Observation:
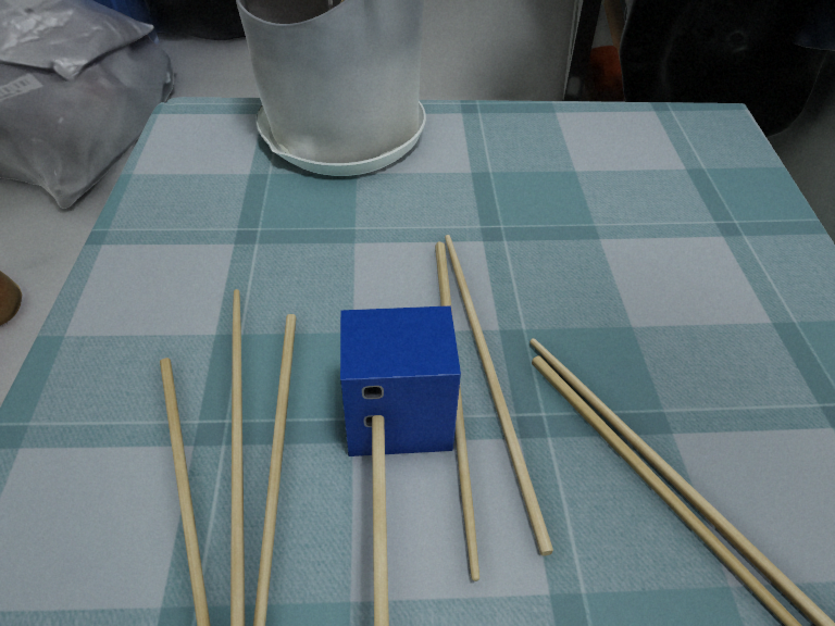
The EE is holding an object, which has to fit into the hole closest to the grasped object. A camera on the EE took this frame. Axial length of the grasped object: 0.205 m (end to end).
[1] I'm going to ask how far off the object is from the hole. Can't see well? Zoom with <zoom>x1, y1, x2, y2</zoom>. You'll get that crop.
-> <zoom>320, 370, 430, 480</zoom>
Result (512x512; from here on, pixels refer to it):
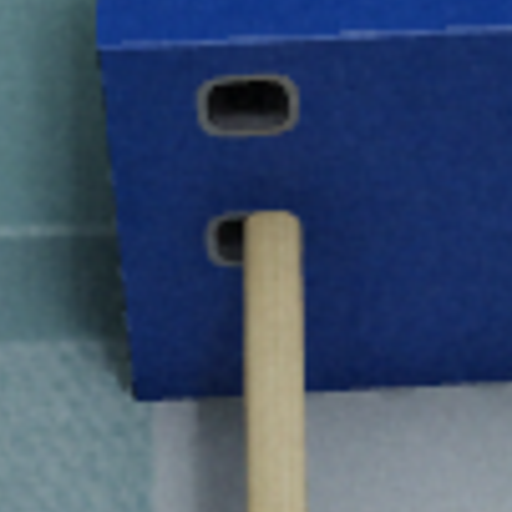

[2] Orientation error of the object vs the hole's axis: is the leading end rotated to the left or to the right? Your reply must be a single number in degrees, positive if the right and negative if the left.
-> 1.0

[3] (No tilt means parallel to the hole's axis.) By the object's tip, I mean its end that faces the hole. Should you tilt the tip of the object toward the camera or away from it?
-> toward

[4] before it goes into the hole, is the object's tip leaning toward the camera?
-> no

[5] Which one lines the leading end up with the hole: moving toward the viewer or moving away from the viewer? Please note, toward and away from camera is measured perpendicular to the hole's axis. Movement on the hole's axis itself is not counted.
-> away

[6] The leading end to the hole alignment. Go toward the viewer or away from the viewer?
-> away

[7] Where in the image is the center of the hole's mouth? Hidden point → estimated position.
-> [254, 239]

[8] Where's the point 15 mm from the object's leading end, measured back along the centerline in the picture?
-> [274, 356]

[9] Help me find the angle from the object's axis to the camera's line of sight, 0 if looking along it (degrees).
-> 48.4 degrees

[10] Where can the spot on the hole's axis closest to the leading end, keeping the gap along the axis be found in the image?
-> [255, 260]

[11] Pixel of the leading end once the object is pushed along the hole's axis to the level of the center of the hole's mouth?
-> [271, 206]
